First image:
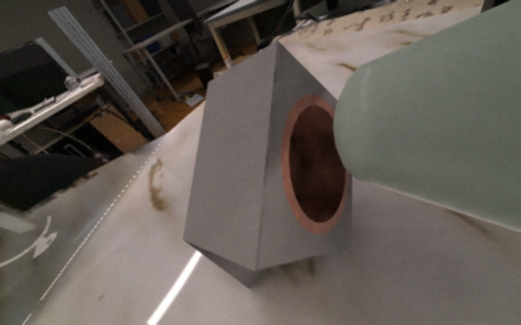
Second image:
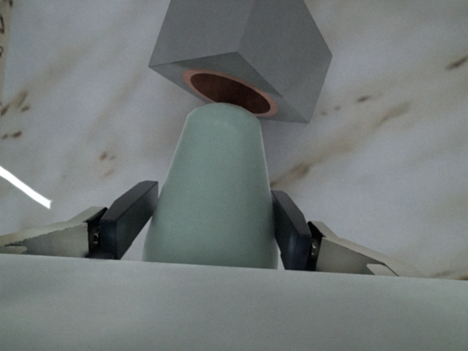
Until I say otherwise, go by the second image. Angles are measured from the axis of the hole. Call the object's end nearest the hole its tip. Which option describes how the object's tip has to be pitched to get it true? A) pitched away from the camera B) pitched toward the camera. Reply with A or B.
A
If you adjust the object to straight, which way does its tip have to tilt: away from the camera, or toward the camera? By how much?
Away from the camera, 13 degrees
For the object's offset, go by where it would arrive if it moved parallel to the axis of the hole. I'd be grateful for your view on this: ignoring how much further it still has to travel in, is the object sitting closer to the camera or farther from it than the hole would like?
closer
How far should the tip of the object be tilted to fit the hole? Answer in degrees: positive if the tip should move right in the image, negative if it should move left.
+14°
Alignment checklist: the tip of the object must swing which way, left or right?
right
